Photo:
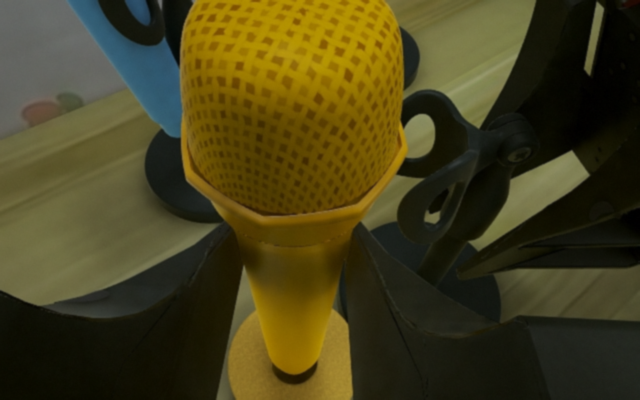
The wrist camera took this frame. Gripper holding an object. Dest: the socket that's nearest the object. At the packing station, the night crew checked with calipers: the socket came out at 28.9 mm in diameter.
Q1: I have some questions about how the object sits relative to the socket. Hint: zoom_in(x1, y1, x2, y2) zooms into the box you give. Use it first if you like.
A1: zoom_in(210, 260, 350, 400)
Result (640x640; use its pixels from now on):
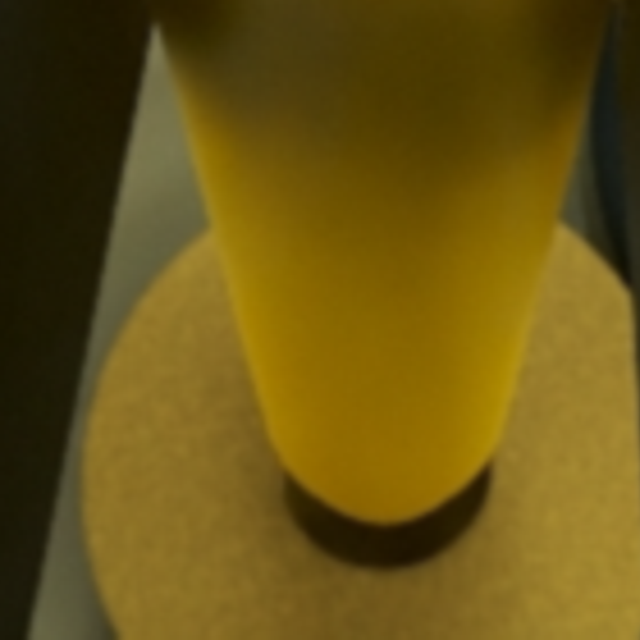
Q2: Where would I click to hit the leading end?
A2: (386, 427)
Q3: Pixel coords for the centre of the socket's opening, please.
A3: (385, 453)
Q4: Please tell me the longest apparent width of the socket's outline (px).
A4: 226
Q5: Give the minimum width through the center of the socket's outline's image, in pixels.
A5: 217
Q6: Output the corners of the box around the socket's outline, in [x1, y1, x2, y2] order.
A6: [275, 343, 494, 569]
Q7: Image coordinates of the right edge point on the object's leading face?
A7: (479, 428)
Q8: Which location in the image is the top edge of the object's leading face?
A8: (389, 334)
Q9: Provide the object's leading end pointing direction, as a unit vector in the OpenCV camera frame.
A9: [-0.05, 0.54, 0.84]
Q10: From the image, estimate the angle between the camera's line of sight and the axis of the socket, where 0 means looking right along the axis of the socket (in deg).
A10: 13.2
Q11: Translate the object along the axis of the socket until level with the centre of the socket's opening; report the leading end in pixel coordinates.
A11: (386, 435)
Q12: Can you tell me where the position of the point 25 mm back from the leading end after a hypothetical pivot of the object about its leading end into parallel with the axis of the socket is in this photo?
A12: (384, 375)
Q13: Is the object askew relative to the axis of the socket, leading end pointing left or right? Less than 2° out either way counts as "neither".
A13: neither
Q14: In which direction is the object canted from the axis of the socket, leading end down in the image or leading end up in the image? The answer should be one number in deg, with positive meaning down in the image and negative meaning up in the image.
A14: -0.1
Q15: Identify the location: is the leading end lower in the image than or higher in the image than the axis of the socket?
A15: Higher
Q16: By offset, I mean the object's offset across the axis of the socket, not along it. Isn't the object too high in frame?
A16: Yes
